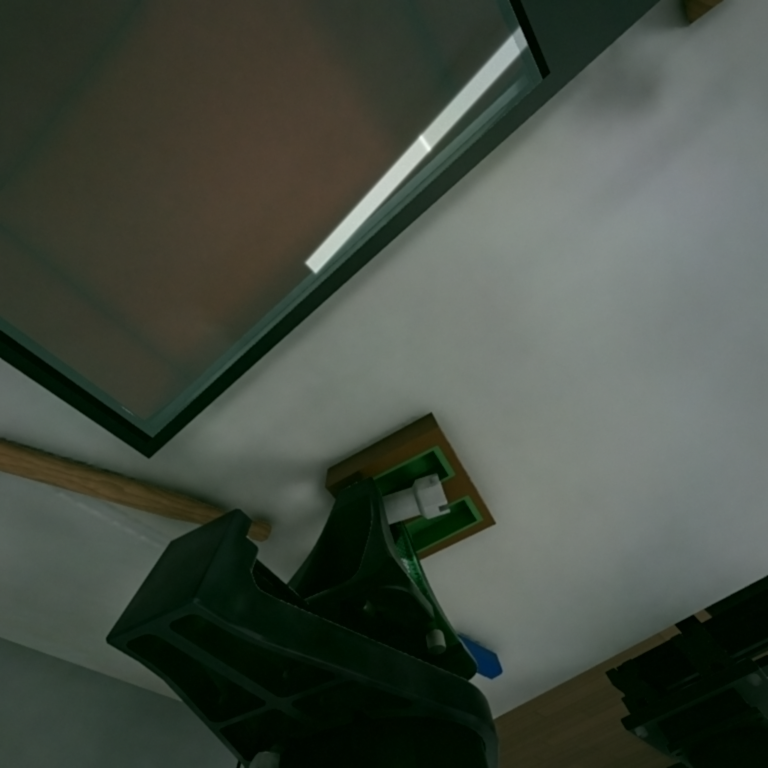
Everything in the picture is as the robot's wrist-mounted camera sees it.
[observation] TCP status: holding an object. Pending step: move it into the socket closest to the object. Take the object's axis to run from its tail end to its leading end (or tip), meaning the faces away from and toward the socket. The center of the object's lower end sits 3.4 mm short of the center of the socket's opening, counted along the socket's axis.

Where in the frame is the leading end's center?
[400, 489]

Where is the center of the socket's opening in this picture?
[406, 481]

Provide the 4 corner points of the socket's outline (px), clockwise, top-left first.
[362, 486], [432, 449], [449, 476], [382, 511]

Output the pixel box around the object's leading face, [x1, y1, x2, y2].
[360, 473, 438, 508]

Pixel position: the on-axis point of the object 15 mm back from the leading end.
[404, 510]

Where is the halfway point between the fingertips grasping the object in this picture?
[368, 506]

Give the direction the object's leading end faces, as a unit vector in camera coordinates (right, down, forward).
[-0.09, -0.39, 0.92]

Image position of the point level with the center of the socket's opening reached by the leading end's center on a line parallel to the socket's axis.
[399, 485]

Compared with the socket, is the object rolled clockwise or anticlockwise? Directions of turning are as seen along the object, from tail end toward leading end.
Clockwise

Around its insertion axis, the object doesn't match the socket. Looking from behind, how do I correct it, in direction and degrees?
Counter-clockwise by 12°

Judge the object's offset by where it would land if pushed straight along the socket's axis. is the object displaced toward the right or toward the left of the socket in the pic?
toward the left

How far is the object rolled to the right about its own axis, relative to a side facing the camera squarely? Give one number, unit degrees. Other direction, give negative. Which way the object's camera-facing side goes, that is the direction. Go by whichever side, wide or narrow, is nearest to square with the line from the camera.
-8

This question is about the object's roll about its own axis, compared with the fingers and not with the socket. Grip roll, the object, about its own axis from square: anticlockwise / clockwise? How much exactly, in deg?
10 degrees clockwise

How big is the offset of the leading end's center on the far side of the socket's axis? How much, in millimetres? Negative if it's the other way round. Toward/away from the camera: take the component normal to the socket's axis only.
2

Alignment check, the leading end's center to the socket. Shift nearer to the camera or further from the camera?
Nearer

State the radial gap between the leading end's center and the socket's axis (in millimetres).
5
